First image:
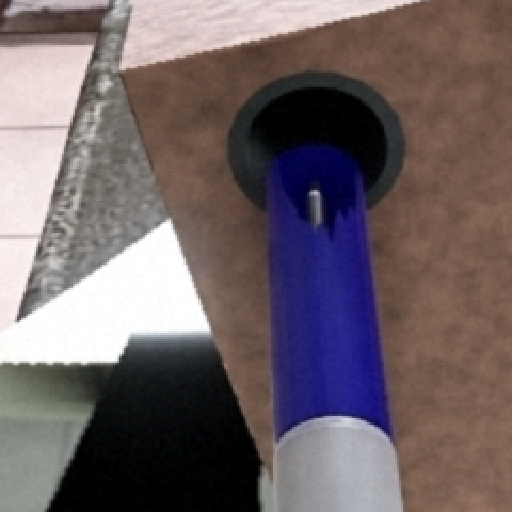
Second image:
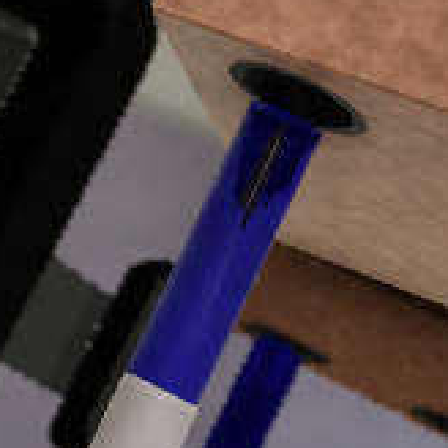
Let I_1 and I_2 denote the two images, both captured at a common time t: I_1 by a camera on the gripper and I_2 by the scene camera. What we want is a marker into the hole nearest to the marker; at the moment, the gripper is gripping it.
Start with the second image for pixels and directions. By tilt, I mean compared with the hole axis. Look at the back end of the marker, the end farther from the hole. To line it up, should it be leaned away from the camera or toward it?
Toward it
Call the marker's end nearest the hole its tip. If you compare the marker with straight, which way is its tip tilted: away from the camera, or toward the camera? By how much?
Toward the camera, 8.4 degrees
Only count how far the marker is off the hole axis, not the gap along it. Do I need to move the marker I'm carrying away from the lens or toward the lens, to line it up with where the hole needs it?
I need to move it toward the lens.
